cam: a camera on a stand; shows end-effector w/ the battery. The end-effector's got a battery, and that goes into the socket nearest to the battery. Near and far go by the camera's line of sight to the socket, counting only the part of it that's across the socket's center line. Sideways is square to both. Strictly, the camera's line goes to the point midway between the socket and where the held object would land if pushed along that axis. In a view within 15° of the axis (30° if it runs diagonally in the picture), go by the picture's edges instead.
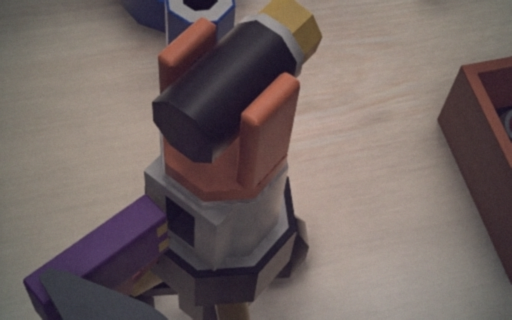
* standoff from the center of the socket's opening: 4.7 mm
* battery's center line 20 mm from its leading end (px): (111, 255)
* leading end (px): (158, 221)
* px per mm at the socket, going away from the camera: 1.0
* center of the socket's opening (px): (180, 223)
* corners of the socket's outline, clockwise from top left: (164, 194), (195, 217), (194, 250), (166, 228)
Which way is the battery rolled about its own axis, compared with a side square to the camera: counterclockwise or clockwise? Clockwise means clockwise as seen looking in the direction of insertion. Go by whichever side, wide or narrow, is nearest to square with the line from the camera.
counterclockwise
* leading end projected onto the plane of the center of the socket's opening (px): (167, 211)
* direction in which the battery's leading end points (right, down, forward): [0.74, -0.54, 0.40]
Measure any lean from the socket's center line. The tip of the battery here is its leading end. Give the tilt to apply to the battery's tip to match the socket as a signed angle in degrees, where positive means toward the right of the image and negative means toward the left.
-9°
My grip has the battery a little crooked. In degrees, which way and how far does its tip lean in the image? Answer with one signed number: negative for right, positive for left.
-9°
